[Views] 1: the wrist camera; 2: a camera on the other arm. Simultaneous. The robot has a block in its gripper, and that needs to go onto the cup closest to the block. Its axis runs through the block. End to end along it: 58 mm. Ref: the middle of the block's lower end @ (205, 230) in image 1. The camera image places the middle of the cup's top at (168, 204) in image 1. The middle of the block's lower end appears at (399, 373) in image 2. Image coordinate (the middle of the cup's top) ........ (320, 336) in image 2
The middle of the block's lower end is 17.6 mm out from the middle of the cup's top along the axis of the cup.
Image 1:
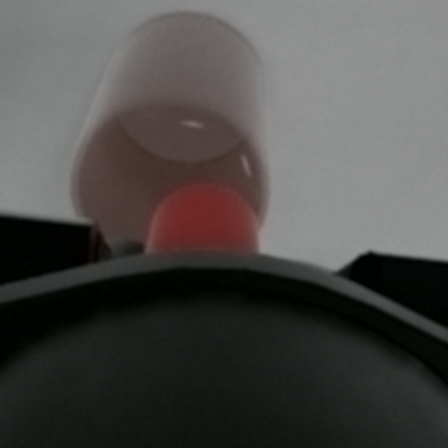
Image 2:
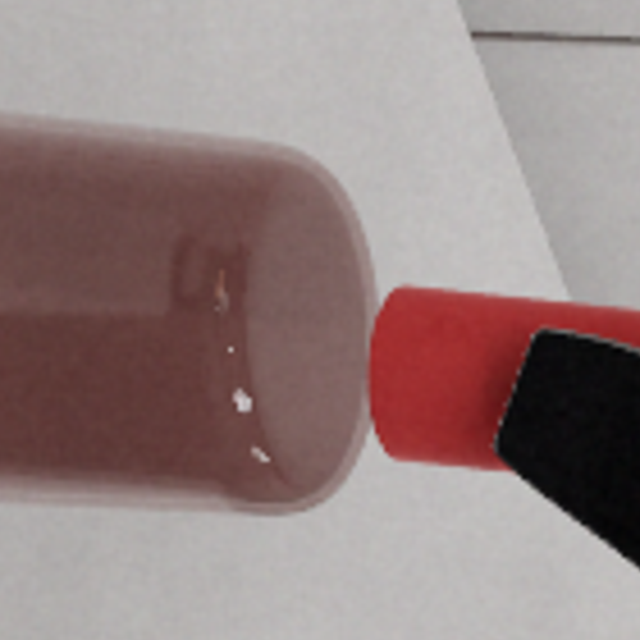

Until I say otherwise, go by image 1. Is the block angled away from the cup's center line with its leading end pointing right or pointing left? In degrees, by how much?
0°
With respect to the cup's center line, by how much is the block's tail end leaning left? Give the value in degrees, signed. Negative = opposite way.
0
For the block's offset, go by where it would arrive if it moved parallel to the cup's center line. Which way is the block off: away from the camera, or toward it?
toward
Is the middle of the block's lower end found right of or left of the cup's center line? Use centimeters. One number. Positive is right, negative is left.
+1.1
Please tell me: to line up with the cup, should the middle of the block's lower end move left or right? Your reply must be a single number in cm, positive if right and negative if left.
-1.1
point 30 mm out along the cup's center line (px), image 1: (158, 264)
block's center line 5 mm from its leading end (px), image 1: (204, 240)
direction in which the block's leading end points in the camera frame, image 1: [0.03, -0.50, 0.87]
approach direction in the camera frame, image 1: [0.03, -0.51, 0.86]
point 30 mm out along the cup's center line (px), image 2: (497, 351)
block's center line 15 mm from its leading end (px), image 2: (490, 383)
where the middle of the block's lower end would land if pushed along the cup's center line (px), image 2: (293, 365)
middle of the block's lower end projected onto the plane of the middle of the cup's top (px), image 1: (207, 197)
